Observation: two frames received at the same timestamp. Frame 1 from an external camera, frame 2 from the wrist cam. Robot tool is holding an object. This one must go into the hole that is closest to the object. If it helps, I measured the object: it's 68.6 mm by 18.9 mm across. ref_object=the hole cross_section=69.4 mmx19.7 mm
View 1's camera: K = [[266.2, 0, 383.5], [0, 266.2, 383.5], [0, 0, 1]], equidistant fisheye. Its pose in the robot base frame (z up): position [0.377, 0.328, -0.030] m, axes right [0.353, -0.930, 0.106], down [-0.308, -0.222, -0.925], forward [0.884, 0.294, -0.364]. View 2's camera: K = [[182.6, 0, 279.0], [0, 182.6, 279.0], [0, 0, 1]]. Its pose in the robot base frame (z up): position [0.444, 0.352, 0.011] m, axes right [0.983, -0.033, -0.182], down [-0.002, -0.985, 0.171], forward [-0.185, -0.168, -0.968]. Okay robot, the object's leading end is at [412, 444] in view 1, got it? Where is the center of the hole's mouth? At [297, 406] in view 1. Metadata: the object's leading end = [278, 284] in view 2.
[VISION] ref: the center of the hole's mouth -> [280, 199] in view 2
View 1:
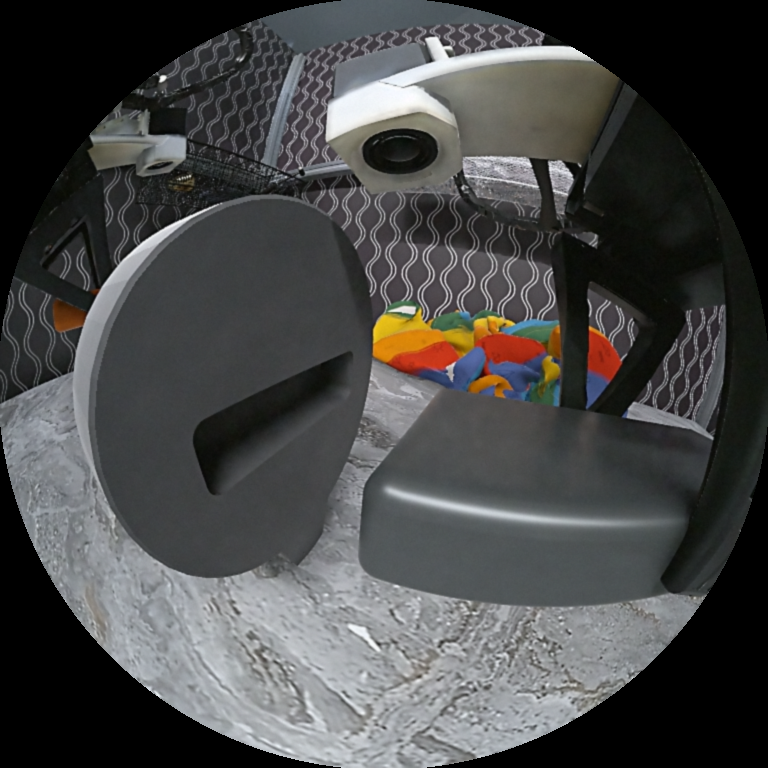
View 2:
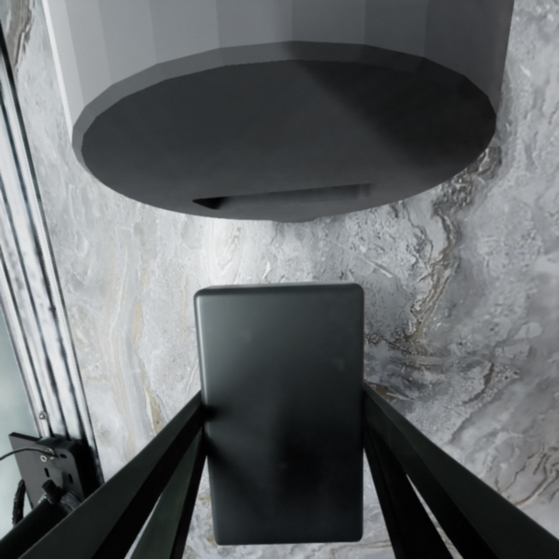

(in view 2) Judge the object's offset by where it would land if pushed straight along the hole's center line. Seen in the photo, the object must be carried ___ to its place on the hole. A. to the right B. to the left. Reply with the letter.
A

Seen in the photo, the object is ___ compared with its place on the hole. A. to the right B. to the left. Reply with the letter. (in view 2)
B

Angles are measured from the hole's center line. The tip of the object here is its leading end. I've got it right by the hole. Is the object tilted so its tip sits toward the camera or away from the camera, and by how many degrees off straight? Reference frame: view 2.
Tip away from the camera, 4°

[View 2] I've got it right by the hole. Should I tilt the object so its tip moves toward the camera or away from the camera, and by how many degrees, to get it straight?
Tip toward the camera, 4°
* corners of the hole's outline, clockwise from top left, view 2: [187, 200], [384, 181], [366, 198], [214, 210]
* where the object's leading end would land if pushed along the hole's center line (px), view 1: [293, 407]

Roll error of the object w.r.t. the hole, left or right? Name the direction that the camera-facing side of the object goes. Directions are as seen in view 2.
right

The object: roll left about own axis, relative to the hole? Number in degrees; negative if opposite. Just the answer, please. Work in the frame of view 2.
-10
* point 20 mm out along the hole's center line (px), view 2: [282, 249]
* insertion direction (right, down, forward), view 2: [-0.03, -0.99, -0.17]
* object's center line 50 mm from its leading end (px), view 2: [282, 392]
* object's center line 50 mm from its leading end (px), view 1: [605, 474]
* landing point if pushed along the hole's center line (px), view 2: [275, 199]

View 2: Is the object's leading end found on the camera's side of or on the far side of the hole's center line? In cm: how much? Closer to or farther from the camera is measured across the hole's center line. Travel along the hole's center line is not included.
camera's side, 0.01 cm

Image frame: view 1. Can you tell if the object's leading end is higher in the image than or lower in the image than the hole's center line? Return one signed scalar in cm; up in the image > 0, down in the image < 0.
-0.08

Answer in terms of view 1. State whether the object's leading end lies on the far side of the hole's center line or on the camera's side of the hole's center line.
camera's side

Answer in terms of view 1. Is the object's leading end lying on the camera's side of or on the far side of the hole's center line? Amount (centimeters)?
camera's side, 0.20 cm
